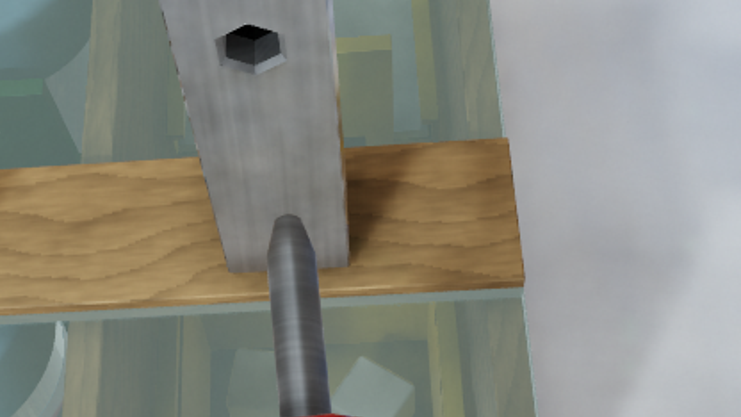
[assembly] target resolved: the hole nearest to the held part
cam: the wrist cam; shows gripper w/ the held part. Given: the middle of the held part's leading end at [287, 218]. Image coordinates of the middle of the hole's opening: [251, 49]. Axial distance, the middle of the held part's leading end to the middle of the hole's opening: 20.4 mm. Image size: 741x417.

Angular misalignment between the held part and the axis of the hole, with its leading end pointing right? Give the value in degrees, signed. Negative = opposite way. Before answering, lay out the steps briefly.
Leading end at [287, 218]
20 mm back along its center line: [302, 375]
If it were straight, that would be at [290, 367]
The difference has a component of 12.2 px right
At about 8.65 px/mm, that's 12.2 / 8.65 = 1.4 mm
Its back end leans asin(1.4 / 20) = 4° that way, so its leading end points left
So: -4

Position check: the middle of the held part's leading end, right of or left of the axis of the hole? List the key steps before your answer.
Leading end at [287, 218], hole at [251, 49]
Gap along the axis ≈ 20.4 mm
Pushed straight in, it lands at [284, 85]
Its miss has a component of 33.1 px right
Scale that way ≈ 7.86 px/mm
Offset = 33.1 / 7.86 = 4.2 mm
So: right

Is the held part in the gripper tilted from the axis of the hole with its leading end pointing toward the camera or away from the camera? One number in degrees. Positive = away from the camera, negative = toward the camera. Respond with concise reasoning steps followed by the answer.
If it were straight, the held part would be seen about 58° from end-on
It's seen about 66° from end-on
Its back end leans 66 - 58 = 8° away from the camera, so its leading end points toward the camera
So: -8

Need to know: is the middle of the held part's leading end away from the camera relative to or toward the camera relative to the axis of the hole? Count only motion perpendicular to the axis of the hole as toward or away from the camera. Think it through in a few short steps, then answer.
Leading end at [287, 218], hole at [251, 49]
Gap along the axis ≈ 20.4 mm
Pushed straight in, it lands at [284, 85]
Its miss has a component of 35.7 px away from the camera
Scale that way ≈ 5.02 px/mm
Offset = 35.7 / 5.02 = 7.1 mm
So: away
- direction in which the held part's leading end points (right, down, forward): [-0.08, -0.94, 0.34]
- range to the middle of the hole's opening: 15.9 cm
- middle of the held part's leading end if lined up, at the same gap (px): [251, 186]
